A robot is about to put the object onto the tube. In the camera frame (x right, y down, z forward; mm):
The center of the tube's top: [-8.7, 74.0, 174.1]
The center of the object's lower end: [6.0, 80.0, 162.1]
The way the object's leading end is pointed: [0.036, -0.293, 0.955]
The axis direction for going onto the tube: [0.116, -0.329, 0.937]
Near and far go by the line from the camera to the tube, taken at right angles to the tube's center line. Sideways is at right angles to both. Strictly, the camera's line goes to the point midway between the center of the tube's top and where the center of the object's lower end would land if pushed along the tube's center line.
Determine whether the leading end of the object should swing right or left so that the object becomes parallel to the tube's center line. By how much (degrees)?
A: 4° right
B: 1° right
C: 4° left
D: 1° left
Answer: A

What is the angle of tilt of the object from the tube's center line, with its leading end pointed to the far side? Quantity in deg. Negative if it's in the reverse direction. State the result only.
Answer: 3

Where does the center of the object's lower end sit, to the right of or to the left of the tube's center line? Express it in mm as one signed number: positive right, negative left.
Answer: 16.2
